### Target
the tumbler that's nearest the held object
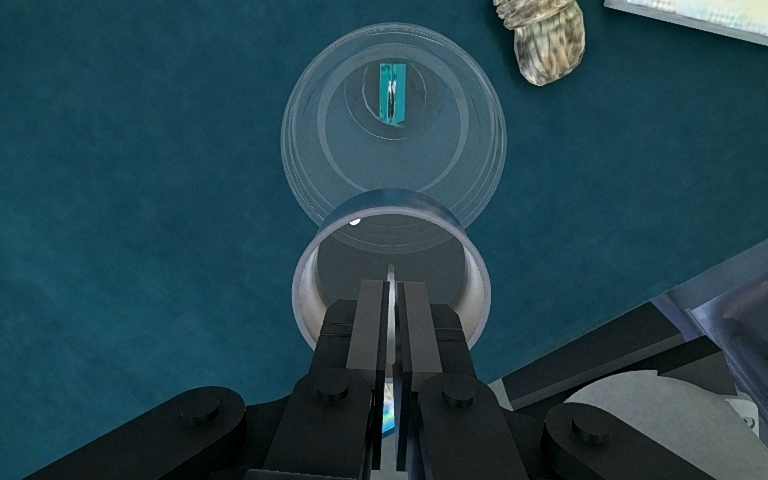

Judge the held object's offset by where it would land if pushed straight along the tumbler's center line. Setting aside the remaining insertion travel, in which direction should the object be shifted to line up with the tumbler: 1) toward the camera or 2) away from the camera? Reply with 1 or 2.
1
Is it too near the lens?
No
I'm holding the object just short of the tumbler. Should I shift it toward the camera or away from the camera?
I should shift it toward the camera.
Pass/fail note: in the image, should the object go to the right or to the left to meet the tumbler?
To the right
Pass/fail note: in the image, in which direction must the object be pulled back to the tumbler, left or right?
Right
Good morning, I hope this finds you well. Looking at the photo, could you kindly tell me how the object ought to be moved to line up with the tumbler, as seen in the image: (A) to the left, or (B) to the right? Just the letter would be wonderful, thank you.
B
